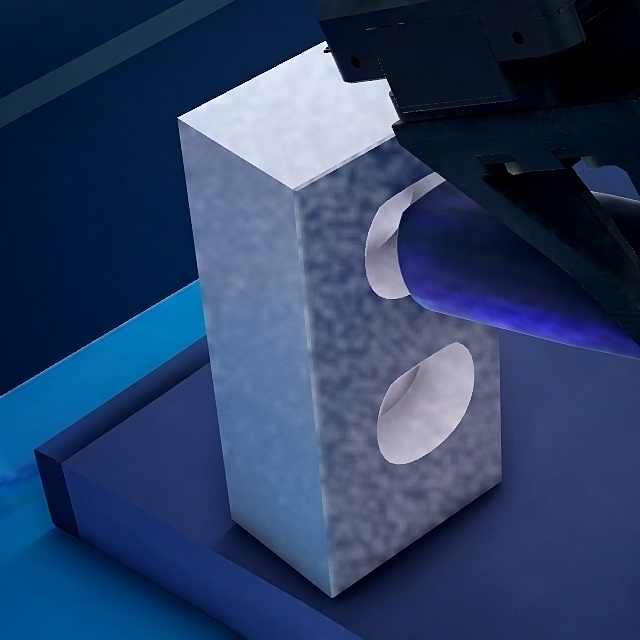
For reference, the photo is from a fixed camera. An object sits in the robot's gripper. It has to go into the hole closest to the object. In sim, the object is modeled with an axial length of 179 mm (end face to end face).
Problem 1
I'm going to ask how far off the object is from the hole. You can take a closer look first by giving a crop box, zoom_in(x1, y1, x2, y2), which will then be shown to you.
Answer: zoom_in(290, 90, 570, 370)
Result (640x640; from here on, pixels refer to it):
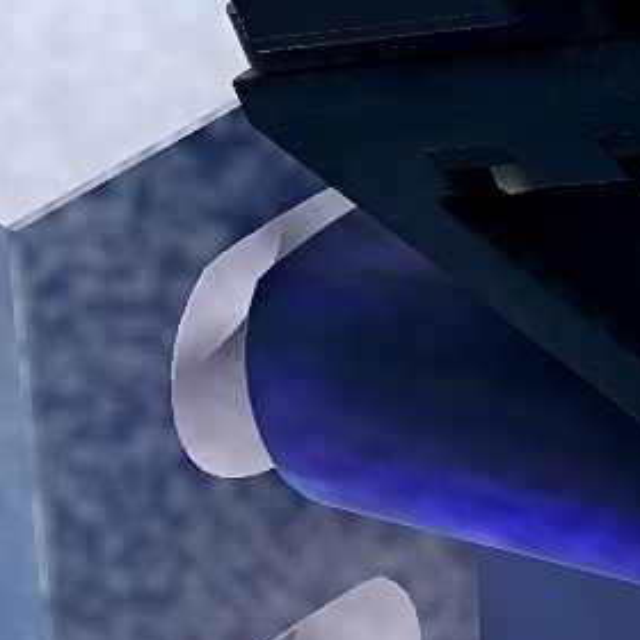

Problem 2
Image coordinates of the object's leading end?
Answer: x=355, y=341

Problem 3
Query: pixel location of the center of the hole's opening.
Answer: x=292, y=325

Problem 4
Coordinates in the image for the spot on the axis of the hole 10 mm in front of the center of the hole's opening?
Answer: x=360, y=366

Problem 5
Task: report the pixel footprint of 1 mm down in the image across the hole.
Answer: 9.7

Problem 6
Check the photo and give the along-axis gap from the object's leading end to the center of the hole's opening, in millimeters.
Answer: 6.2 mm

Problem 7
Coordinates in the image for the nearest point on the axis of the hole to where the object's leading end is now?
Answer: x=334, y=350

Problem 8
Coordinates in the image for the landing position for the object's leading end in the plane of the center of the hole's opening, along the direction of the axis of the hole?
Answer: x=314, y=316

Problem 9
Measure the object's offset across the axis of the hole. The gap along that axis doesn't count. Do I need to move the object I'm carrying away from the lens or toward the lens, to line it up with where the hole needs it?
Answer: I need to move it toward the lens.

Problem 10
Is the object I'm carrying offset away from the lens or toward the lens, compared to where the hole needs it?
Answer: It's offset away from the lens.

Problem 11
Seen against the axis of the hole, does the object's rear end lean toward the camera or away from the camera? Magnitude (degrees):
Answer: toward, 10°

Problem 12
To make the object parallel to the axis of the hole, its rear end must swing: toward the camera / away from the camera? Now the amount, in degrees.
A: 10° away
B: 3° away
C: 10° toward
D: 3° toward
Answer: A

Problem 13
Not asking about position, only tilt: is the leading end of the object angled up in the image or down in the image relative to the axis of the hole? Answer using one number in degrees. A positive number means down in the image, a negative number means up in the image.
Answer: 14

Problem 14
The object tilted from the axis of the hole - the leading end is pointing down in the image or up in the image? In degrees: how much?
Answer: down, 14°

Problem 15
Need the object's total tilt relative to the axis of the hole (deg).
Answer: 17°
